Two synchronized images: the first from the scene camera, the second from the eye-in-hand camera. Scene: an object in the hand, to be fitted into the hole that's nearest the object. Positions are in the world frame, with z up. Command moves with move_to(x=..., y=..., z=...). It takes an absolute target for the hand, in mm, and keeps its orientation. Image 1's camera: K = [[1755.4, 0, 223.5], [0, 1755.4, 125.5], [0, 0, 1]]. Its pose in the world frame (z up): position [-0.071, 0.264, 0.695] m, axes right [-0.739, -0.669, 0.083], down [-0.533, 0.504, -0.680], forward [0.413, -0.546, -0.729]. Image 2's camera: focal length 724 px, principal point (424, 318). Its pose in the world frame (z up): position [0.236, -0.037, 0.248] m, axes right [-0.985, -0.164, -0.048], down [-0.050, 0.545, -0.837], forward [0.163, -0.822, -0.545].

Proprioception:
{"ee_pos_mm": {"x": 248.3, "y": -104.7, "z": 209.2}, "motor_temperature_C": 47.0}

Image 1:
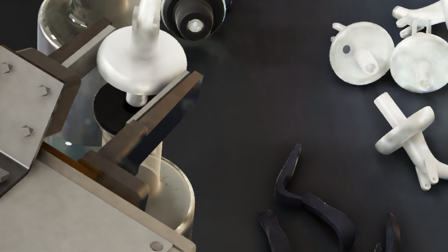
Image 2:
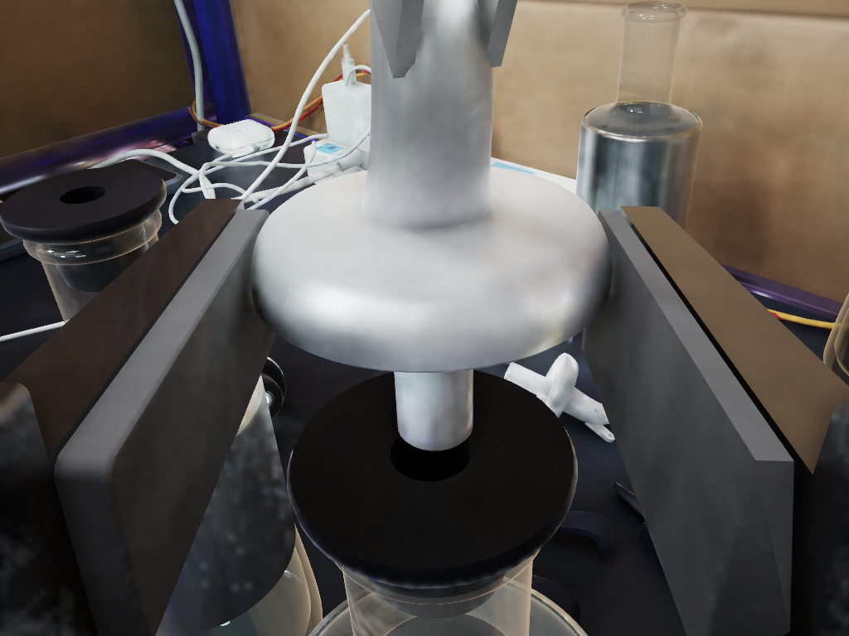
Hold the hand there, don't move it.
move_to(x=248.3, y=-104.7, z=209.2)

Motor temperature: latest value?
47.0 C

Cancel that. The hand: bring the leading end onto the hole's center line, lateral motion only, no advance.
move_to(x=248.9, y=-104.5, z=209.2)
